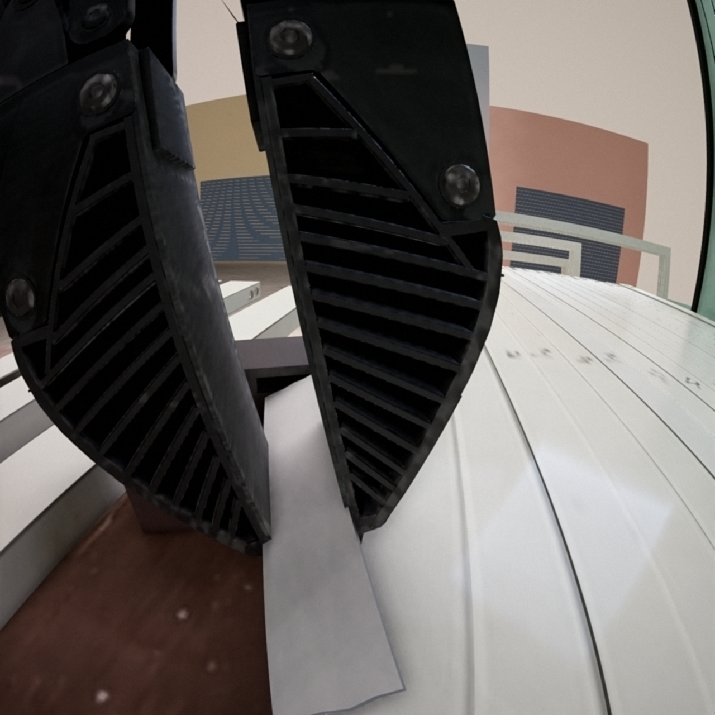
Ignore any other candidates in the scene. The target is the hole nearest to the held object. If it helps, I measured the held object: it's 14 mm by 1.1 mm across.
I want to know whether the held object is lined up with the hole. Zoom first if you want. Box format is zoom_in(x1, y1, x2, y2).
zoom_in(190, 370, 360, 540)
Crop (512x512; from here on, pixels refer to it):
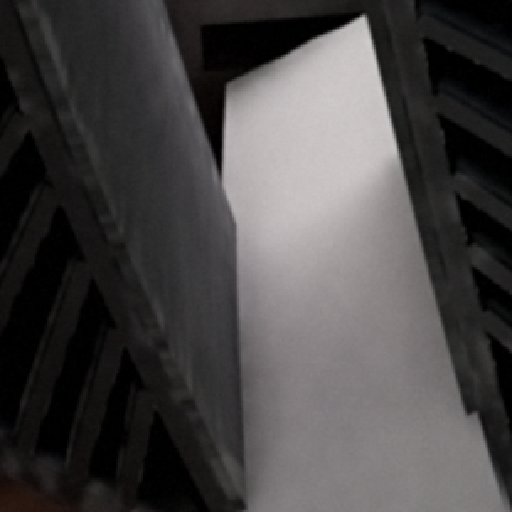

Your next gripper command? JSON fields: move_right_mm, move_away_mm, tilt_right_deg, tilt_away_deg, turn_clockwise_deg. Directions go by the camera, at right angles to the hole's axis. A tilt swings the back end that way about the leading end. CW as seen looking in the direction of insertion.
{"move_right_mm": 0.2, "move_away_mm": -0.1, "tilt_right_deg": 4, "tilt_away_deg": 2, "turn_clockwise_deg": 26}

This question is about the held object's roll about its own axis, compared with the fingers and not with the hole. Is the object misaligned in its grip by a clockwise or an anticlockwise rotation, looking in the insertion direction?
Anticlockwise

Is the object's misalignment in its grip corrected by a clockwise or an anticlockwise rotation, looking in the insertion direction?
Clockwise
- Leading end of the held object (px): (301, 51)
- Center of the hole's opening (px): (301, 40)
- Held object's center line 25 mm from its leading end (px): (317, 213)
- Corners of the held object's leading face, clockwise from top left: (226, 82), (372, 9), (378, 20), (233, 93)
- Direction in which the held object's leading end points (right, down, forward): [-0.20, -0.35, 0.92]
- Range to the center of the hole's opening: 9.7 cm
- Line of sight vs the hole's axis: 26°
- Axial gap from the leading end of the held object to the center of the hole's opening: 2.0 mm
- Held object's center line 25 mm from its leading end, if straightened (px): (347, 215)
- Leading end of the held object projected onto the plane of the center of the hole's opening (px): (299, 42)
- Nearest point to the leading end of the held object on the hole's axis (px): (304, 50)
